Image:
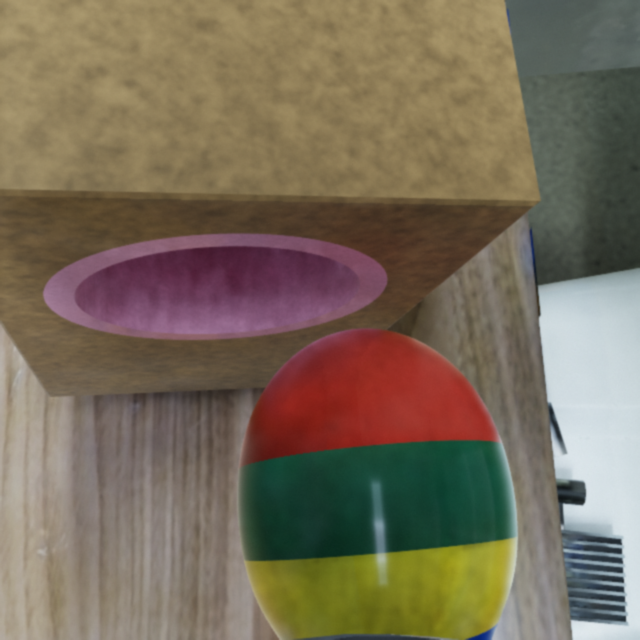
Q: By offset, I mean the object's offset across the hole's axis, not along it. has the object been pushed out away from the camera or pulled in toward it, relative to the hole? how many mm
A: pushed out away from the camera, 2 mm

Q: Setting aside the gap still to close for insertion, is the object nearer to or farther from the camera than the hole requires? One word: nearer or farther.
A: farther

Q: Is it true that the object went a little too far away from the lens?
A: Yes

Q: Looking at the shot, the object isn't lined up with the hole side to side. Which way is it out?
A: Right

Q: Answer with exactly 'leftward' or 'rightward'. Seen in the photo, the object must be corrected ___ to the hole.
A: leftward
